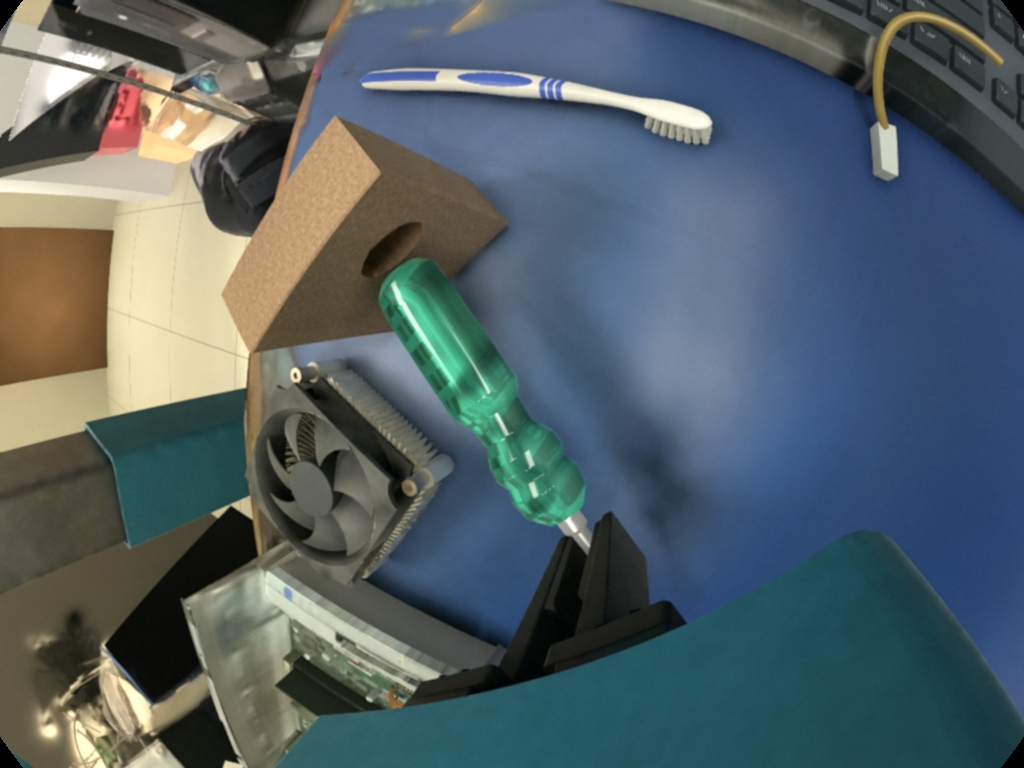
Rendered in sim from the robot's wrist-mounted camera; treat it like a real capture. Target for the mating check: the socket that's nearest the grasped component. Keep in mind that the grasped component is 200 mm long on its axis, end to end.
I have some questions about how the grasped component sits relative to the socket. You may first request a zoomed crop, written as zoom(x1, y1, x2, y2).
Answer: zoom(260, 160, 570, 470)
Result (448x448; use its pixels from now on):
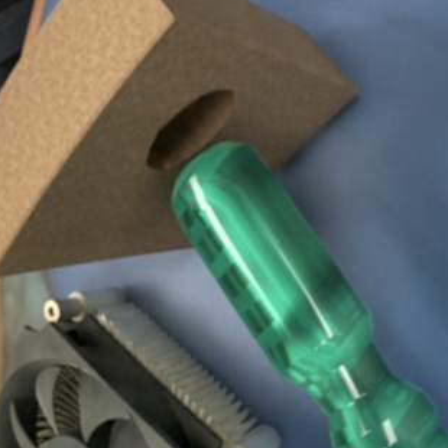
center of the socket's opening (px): (190, 130)
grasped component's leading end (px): (202, 165)
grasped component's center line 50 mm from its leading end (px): (325, 340)
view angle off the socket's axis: 62°
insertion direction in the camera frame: [-0.60, -0.80, 0.07]
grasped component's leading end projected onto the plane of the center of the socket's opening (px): (192, 151)
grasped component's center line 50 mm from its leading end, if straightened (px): (327, 337)
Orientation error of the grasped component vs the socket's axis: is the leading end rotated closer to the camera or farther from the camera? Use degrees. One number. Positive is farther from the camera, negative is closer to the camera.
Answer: -4
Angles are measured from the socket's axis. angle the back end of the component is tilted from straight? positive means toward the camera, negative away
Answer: -4°
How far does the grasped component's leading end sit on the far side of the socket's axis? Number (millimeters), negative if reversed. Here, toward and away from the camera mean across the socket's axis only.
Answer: 9
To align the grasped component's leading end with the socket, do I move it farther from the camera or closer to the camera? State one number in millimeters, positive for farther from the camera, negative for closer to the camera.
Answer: -9
